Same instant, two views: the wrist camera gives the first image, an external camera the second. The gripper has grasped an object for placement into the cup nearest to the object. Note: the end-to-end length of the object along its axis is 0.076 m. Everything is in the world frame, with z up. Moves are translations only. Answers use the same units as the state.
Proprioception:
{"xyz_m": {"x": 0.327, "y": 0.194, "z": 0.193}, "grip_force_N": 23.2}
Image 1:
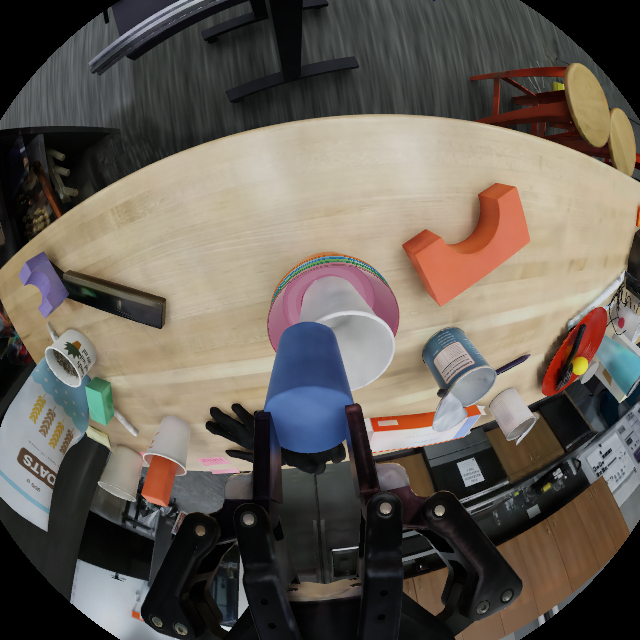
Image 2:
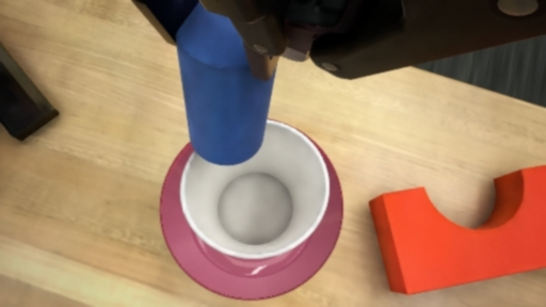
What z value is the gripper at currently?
0.193
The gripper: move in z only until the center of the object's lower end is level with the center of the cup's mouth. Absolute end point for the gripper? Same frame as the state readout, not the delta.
{"x": 0.327, "y": 0.194, "z": 0.187}
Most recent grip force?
23.2 N
